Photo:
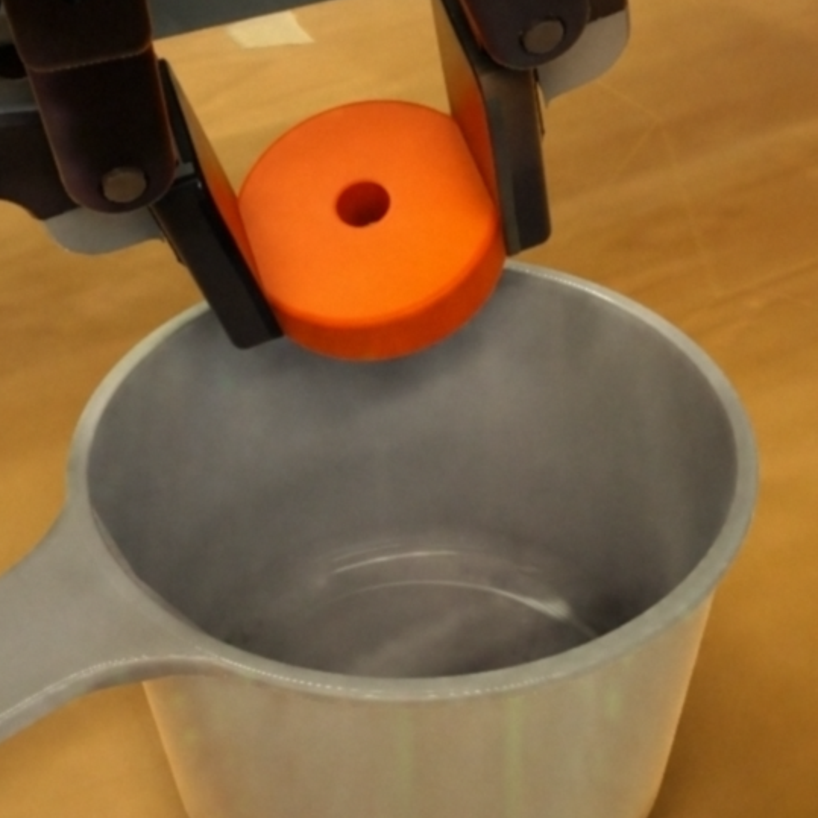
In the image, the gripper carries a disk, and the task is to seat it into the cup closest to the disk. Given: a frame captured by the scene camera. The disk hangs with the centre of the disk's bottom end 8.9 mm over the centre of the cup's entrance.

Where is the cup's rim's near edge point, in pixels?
(425, 676)
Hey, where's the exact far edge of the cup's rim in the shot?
(405, 260)
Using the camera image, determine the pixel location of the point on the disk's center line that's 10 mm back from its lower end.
(364, 206)
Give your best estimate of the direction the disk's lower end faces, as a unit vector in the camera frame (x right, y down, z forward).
[0.14, 0.44, 0.89]
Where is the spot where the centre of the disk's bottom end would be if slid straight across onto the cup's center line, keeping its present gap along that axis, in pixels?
(412, 373)
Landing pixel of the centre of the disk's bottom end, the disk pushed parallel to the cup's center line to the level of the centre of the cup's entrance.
(380, 300)
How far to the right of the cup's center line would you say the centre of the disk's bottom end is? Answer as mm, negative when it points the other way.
-3.9
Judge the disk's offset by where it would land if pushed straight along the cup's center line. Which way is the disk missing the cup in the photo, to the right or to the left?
It's missing it to the left.
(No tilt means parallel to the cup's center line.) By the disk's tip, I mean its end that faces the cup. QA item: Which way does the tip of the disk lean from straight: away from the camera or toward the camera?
The tip leans 25° away from the camera.
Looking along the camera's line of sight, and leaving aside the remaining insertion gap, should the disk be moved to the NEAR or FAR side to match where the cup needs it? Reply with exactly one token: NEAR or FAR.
NEAR
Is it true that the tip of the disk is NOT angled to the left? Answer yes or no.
yes
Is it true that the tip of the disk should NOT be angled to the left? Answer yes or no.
no
